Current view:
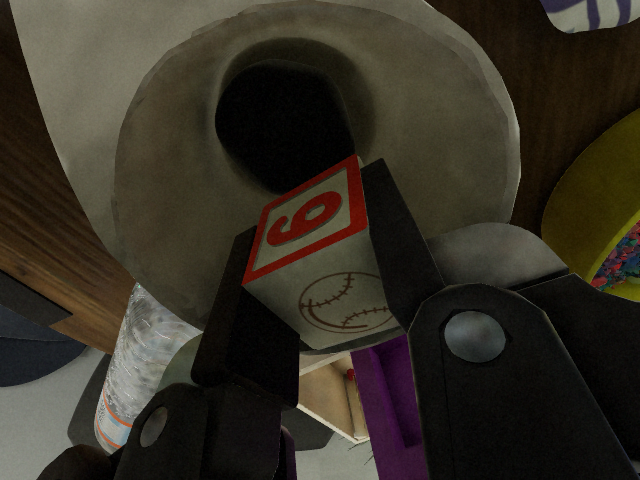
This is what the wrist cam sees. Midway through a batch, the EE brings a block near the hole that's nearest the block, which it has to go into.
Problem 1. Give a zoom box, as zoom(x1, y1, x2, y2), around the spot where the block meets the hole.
zoom(200, 120, 550, 470)
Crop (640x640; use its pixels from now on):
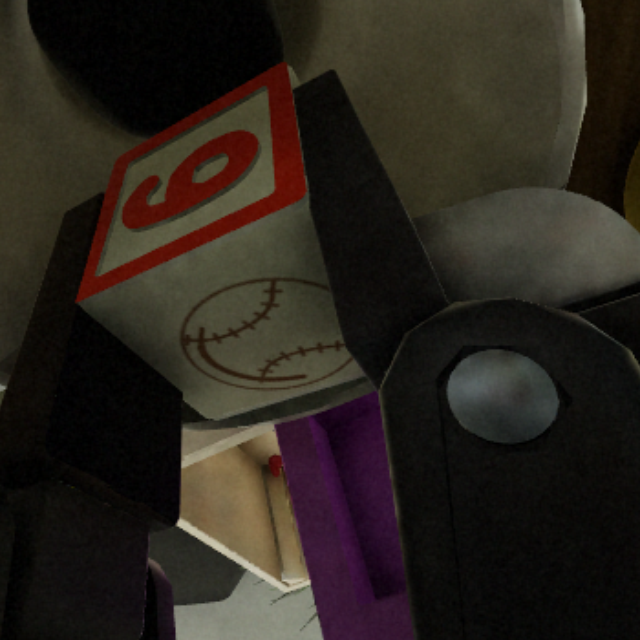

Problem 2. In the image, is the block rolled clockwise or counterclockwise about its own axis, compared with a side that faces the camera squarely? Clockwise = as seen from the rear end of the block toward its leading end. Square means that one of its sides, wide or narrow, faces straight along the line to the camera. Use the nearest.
clockwise
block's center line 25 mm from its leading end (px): [204, 198]
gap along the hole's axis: 39.9 mm
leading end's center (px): [295, 307]
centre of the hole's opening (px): [414, 458]
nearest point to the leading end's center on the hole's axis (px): [324, 345]
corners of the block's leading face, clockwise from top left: [215, 272], [367, 207], [418, 361], [211, 423]

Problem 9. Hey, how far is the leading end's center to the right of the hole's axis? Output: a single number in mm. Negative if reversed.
-3.4

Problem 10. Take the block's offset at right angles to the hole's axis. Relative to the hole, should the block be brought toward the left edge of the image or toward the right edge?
It should be brought toward the right edge.

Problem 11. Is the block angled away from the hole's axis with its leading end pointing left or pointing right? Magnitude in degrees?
right, 1°

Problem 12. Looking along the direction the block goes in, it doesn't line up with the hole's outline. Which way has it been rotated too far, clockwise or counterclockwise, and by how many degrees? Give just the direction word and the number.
clockwise 10

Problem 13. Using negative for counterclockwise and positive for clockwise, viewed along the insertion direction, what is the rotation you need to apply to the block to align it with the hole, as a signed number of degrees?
-10°

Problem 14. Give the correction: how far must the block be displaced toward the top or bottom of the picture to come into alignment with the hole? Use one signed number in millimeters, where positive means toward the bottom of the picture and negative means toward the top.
+8.2 mm
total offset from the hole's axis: 8.9 mm
